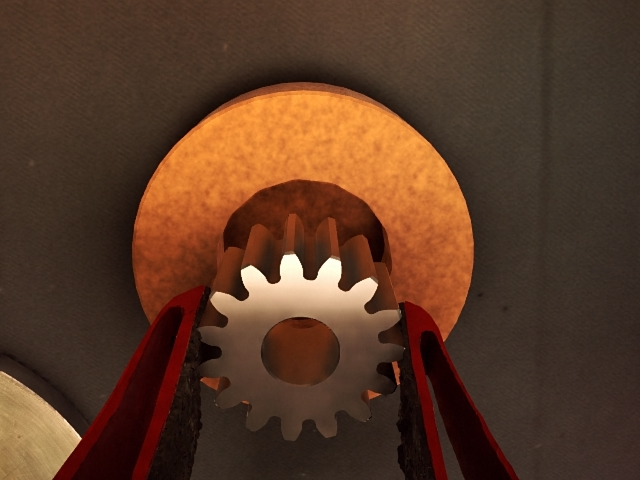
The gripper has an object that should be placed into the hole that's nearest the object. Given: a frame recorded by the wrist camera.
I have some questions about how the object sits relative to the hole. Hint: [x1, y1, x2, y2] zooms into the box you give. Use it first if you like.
[120, 140, 430, 450]
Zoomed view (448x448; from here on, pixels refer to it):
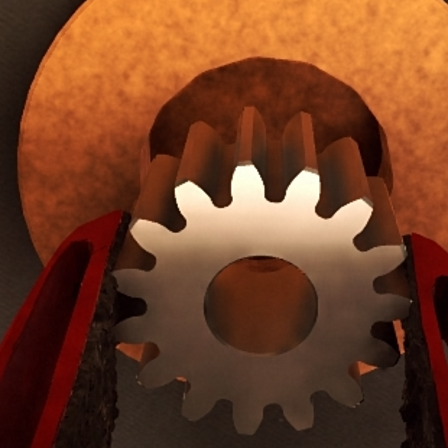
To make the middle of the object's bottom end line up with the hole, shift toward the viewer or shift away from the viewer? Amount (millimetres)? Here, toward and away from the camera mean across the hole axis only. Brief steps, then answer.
Leading end at (262, 230), hole at (266, 181)
Gap along the axis ≈ 13.7 mm
Pushed straight in, it lands at (262, 199)
Its miss has a component of 17.7 px away from the viewer
Scale that way ≈ 5.31 px/mm
Offset = 17.7 / 5.31 = 3.3 mm
So: 3.3 mm toward
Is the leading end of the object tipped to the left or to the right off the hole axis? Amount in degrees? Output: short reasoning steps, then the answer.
Leading end at (262, 230)
20 mm back along its center line: (261, 288)
If it were straight, that would be at (263, 285)
The difference has a component of 2.0 px to the left
At about 7.05 px/mm, that's 2.0 / 7.05 = 0.3 mm
Its rear end leans asin(0.3 / 20) = 1° that way, so its leading end points to the right
So: 1° right
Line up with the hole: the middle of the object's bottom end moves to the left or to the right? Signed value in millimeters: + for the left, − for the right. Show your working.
Leading end at (262, 230), hole at (266, 181)
Gap along the axis ≈ 13.7 mm
Pushed straight in, it lands at (262, 199)
Its miss has a component of 4.4 px to the left
Scale that way ≈ 5.68 px/mm
Offset = 4.4 / 5.68 = 0.8 mm
So: -0.8
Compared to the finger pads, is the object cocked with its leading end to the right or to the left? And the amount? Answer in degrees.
0°
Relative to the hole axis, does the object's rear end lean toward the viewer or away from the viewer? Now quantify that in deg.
1° away
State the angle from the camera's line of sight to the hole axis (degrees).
20
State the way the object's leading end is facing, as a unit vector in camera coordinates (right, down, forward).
[-0.02, -0.33, 0.94]
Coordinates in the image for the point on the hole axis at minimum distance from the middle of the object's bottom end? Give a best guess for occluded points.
(267, 210)
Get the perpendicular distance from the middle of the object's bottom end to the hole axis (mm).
3.4
